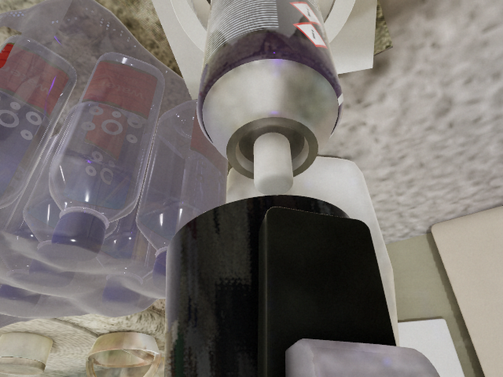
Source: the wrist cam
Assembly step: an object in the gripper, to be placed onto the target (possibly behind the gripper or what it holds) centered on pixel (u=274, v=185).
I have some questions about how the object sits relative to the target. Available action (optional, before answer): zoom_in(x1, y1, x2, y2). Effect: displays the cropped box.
zoom_in(110, 50, 420, 360)
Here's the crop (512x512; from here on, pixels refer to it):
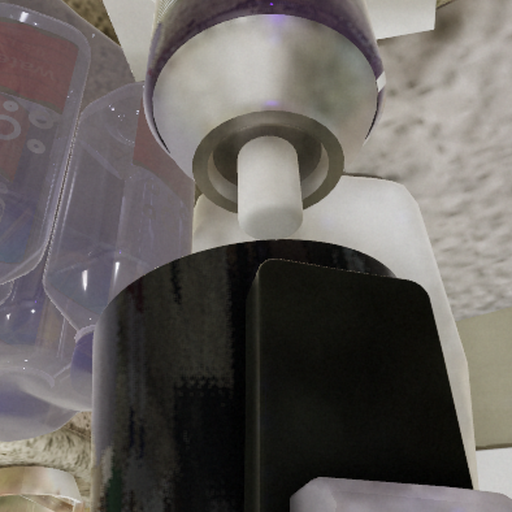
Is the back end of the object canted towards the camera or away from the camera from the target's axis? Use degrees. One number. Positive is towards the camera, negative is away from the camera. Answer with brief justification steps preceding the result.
Leading end at (251, 335)
10 mm back along its center line: (260, 391)
If it were straight, that would be at (253, 392)
The difference has a component of 0.3 px towards the camera
At about 2.58 px/mm, that's 0.3 / 2.58 = 0.1 mm
Its back end leans asin(0.1 / 10) = 1° that way, so its leading end points away from the camera
=> 1
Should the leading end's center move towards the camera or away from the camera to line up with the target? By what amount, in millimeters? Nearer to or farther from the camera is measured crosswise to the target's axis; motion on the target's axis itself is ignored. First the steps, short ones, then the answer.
Leading end at (251, 335), target at (271, 224)
Gap along the axis ≈ 20.2 mm
Pushed straight on, it lands at (248, 240)
Its miss has a component of 15.0 px away from the camera
Scale that way ≈ 3.31 px/mm
Offset = 15.0 / 3.31 = 4.5 mm
=> towards, 4.5 mm
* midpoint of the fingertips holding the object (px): (275, 369)
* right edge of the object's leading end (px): (403, 314)
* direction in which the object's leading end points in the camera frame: [-0.12, -0.77, 0.63]
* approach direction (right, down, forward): [-0.01, -0.78, 0.62]
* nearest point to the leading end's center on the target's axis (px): (277, 321)
